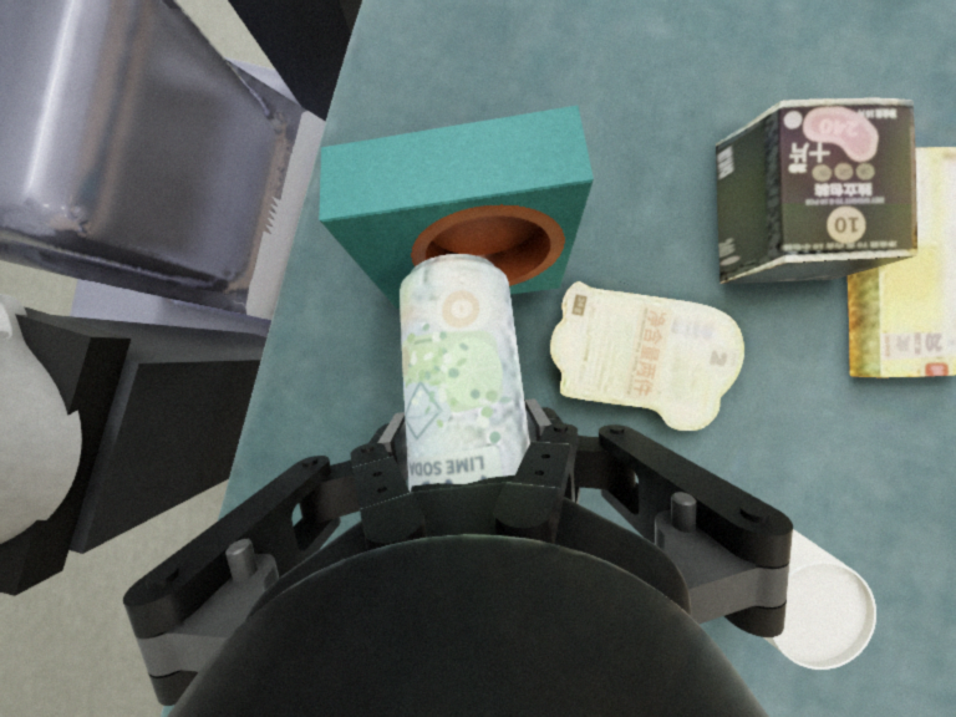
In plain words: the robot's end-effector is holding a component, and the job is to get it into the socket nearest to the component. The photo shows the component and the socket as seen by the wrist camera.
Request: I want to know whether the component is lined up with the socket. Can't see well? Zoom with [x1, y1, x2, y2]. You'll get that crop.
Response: [200, 60, 630, 490]
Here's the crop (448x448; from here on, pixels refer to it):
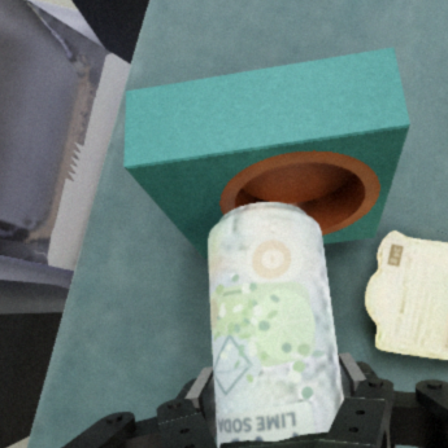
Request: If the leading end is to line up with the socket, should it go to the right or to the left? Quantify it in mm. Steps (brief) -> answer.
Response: Leading end at (264, 225), socket at (299, 204)
Gap along the axis ≈ 3.7 mm
Pushed straight in, it lands at (263, 218)
Its miss has a component of 37.5 px to the left
Scale that way ≈ 2.08 px/mm
Offset = 37.5 / 2.08 = 18.0 mm
=> right, 18.0 mm
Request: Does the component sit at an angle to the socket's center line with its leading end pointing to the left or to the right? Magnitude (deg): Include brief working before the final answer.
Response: Leading end at (264, 225)
50 mm back along its center line: (273, 324)
If it were straight, that would be at (272, 323)
The difference has a component of 1.0 px to the right
At about 2.19 px/mm, that's 1.0 / 2.19 = 0.5 mm
Its back end leans asin(0.5 / 50) = 1° that way, so its leading end points to the left
=> left, 1 degree
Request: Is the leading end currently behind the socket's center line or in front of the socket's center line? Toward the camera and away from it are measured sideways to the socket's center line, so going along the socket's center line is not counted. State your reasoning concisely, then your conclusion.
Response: Leading end at (264, 225), socket at (299, 204)
Gap along the axis ≈ 3.7 mm
Pushed straight in, it lands at (263, 218)
Its miss has a component of 9.9 px away from the viewer
Scale that way ≈ 1.08 px/mm
Offset = 9.9 / 1.08 = 9.2 mm
=> behind
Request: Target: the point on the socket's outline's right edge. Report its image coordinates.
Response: (364, 198)
